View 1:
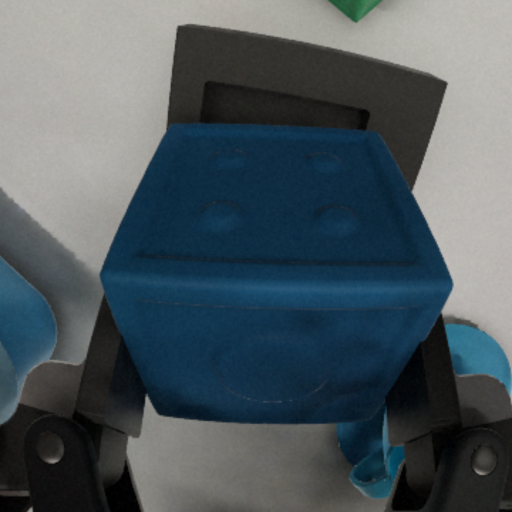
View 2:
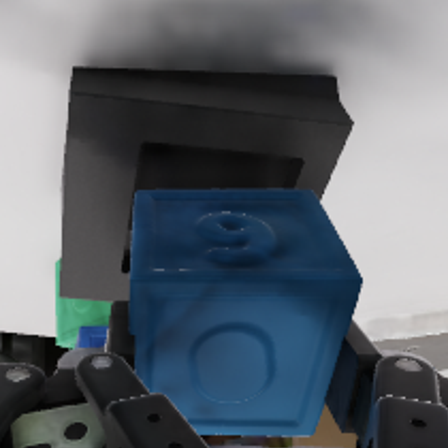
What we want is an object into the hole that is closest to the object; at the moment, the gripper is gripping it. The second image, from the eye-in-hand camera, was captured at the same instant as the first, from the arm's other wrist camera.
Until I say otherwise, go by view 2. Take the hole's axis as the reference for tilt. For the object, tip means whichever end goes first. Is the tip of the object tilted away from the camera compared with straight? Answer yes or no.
yes
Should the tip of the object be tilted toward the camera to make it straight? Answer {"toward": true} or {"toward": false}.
{"toward": true}
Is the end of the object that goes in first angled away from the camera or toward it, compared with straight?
away
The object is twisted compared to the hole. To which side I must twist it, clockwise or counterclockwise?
Clockwise
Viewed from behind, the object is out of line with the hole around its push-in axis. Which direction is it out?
Counterclockwise
